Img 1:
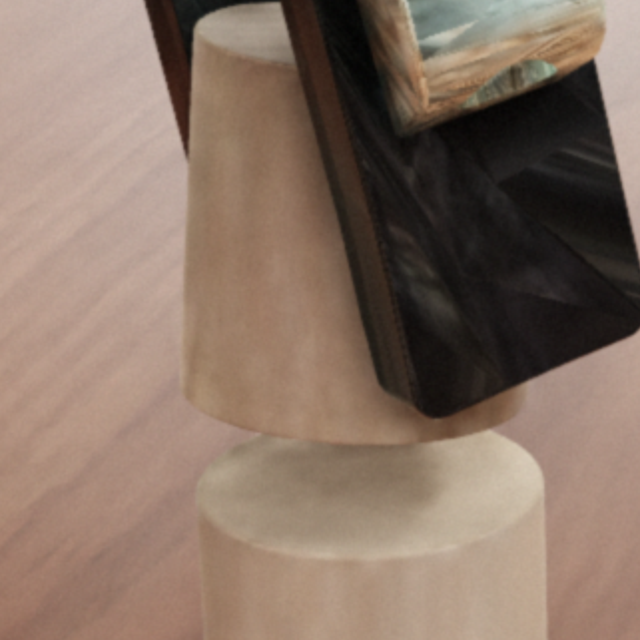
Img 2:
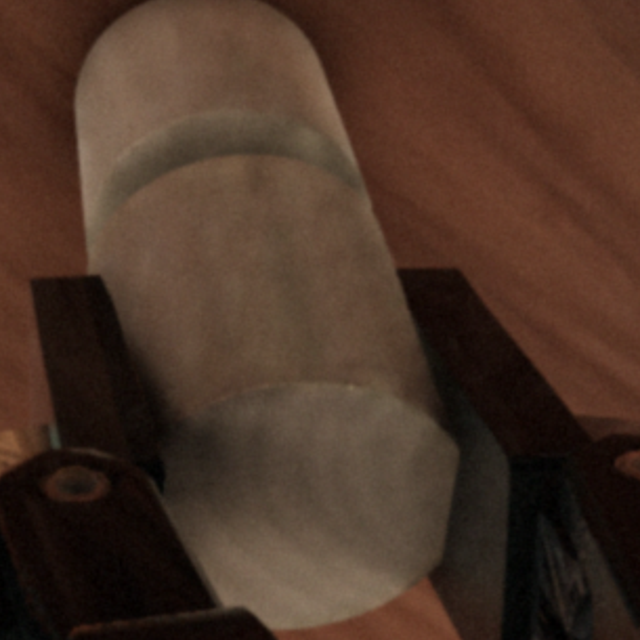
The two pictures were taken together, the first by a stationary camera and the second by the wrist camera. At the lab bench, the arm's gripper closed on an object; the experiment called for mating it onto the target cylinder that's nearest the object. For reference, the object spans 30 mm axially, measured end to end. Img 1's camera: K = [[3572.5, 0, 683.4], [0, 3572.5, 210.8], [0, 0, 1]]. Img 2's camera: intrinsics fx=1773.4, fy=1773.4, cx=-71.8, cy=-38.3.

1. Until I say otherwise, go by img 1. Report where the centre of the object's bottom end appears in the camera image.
x=354, y=390
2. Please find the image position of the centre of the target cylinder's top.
x=370, y=480
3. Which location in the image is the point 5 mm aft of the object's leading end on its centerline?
x=356, y=331
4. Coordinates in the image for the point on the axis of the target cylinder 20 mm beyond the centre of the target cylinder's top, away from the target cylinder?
x=363, y=254
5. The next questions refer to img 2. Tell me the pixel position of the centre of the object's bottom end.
x=235, y=273
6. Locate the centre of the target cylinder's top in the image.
x=229, y=237
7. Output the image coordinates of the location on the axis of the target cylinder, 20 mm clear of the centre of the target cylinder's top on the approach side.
x=256, y=357
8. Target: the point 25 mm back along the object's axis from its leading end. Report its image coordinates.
x=285, y=465
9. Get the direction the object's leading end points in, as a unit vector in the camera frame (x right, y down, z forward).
[-0.02, -0.49, 0.87]
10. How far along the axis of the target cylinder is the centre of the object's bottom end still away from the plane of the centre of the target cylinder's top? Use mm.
8.6 mm
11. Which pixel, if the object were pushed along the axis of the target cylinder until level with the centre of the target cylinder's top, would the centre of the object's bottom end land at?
x=224, y=224
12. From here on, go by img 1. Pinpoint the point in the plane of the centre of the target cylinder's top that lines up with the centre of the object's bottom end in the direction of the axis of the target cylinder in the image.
x=357, y=486
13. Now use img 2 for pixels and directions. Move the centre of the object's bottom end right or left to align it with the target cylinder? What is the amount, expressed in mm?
Right, 0.2 mm
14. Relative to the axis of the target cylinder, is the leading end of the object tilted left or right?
Left
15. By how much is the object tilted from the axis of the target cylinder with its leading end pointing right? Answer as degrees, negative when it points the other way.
-2
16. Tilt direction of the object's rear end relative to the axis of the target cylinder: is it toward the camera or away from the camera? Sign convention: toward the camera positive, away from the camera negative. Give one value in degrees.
-6
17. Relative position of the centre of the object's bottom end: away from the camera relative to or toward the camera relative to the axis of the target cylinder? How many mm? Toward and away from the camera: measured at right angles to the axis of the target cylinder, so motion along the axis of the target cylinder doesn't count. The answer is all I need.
Toward, 1.6 mm
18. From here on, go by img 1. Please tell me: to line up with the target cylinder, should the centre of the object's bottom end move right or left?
Right
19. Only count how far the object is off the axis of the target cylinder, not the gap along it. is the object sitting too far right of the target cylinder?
no
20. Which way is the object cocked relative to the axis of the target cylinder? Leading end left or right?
Left
